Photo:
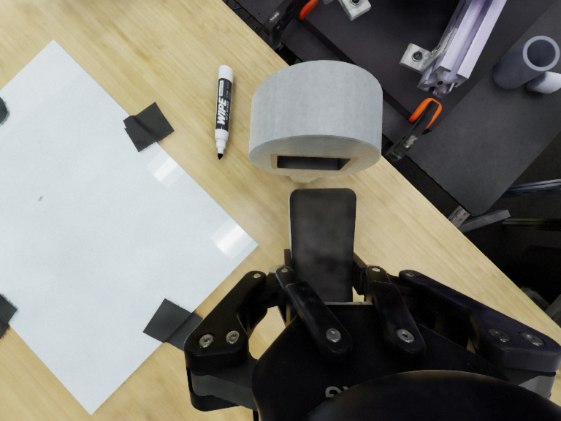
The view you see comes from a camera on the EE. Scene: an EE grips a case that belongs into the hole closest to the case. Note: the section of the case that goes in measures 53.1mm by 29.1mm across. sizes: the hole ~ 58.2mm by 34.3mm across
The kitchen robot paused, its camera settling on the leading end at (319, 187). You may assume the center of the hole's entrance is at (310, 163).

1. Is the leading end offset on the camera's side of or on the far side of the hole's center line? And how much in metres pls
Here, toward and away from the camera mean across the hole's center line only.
Unclear from this view: probably between 0.0100 m to the camera's side and 0.0020 m to the far side. I'd look again from closer, or from another side.
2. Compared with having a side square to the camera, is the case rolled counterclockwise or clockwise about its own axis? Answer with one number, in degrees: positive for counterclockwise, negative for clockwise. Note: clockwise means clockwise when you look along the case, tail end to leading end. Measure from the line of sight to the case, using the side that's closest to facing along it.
-11
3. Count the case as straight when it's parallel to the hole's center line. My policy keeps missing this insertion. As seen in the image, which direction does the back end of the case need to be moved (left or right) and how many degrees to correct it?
Left, 2 degrees
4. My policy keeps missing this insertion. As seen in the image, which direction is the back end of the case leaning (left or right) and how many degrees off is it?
Right, 2 degrees
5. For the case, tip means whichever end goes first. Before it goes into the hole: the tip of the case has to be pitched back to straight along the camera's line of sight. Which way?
Away from the lens
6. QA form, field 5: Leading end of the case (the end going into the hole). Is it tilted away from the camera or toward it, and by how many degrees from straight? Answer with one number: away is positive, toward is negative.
-8°
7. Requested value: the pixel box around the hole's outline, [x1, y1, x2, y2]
[275, 155, 352, 170]
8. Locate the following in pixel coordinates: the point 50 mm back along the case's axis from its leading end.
(319, 246)
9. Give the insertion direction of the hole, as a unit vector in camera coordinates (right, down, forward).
[0.05, -1.00, 0.04]
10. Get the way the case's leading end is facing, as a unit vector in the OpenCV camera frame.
[-0.01, -1.00, -0.09]
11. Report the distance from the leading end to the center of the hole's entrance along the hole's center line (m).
0.0204 m
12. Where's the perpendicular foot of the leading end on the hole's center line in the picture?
(309, 187)
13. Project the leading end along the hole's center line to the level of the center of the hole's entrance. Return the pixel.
(320, 163)
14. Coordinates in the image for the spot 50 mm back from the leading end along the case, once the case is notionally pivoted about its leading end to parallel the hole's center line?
(317, 247)
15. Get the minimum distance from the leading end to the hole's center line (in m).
0.0083 m
